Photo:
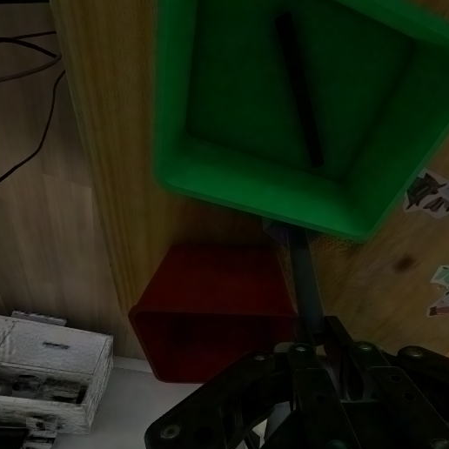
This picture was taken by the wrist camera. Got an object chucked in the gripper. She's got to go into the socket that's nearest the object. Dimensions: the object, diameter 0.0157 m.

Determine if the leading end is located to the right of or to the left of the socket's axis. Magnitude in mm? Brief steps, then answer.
Leading end at (295, 229), socket at (292, 232)
Gap along the axis ≈ 2.6 mm
Pushed straight in, it lands at (295, 227)
Its miss has a component of 3.4 px right
Scale that way ≈ 1.22 px/mm
Offset = 3.4 / 1.22 = 2.8 mm
Final answer: Right, 2.8 mm

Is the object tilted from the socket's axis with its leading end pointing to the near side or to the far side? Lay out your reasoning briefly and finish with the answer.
If it were straight, the object would be seen about 36° from end-on
It's seen about 37° from end-on
Its rear end leans 37 - 36 = 1° to the far side, so its leading end points to the near side
Final answer: Near side

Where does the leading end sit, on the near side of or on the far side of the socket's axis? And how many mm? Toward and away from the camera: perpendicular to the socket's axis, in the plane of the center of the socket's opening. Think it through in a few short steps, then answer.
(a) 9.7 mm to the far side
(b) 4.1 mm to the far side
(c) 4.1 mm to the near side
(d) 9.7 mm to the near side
Leading end at (295, 229), socket at (292, 232)
Gap along the axis ≈ 2.6 mm
Pushed straight in, it lands at (295, 227)
Its miss has a component of 4.1 px to the near side
Scale that way ≈ 0.99 px/mm
Offset = 4.1 / 0.99 = 4.1 mm
Final answer: c

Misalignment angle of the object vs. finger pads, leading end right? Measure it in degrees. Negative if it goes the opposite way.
-1

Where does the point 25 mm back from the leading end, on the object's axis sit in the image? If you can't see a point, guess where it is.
(299, 249)

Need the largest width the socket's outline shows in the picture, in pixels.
24 px

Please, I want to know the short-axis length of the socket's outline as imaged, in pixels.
19 px

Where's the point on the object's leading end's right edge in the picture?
(305, 227)

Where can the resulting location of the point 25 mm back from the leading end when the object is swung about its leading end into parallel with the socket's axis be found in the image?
(299, 249)

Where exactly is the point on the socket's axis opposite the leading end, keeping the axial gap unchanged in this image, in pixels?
(293, 234)

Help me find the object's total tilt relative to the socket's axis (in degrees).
2°
